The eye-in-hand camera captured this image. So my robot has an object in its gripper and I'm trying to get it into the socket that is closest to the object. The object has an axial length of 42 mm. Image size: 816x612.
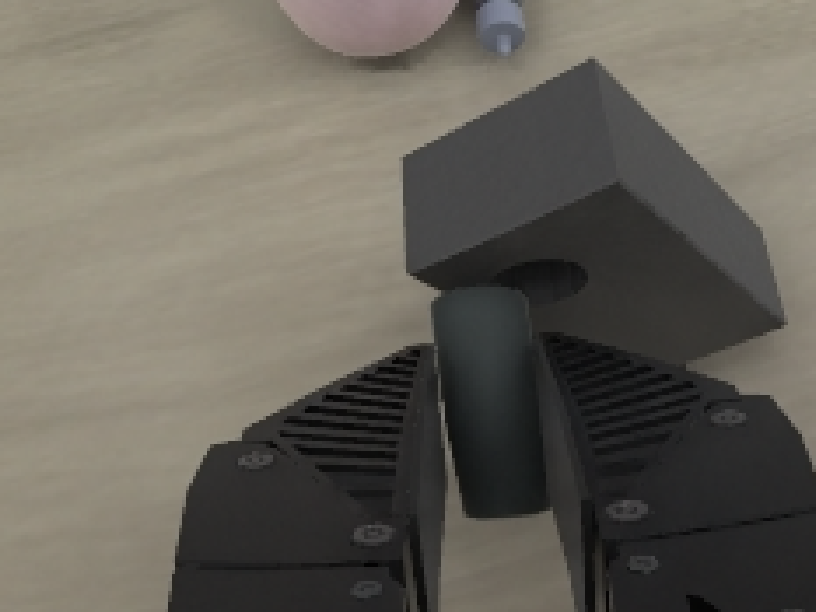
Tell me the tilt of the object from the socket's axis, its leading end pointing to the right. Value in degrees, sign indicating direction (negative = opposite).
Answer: 0

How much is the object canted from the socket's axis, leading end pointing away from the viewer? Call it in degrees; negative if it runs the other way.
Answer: -11

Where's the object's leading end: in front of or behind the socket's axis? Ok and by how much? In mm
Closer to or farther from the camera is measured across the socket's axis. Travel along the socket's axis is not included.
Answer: In front, 3.3 mm

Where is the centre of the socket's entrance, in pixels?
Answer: (538, 284)

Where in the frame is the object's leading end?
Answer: (477, 297)

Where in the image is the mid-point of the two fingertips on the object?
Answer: (489, 411)

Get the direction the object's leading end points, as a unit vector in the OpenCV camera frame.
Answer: [-0.07, -0.88, 0.46]

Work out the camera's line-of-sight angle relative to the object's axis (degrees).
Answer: 74°

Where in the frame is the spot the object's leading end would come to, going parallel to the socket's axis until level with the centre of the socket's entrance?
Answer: (476, 282)

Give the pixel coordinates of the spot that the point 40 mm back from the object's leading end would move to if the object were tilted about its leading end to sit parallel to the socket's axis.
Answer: (495, 503)
